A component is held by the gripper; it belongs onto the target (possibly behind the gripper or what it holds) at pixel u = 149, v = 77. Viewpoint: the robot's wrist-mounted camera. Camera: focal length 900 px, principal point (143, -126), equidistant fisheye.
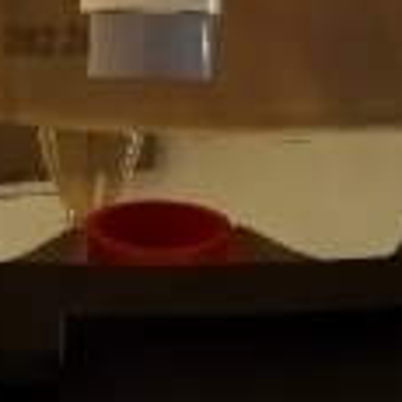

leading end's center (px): (158, 224)
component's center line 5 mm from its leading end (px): (157, 249)
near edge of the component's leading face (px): (158, 252)
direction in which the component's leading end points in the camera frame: [0.02, -1.00, 0.02]
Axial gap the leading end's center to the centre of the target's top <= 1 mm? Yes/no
no
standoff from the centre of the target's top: 26.8 mm
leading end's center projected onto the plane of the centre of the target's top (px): (161, 78)
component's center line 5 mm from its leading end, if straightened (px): (157, 250)
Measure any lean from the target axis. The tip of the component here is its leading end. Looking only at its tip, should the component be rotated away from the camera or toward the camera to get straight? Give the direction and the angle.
Away from the camera, 11.9°
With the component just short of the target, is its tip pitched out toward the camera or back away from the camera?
Out toward the camera
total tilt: 11.9°
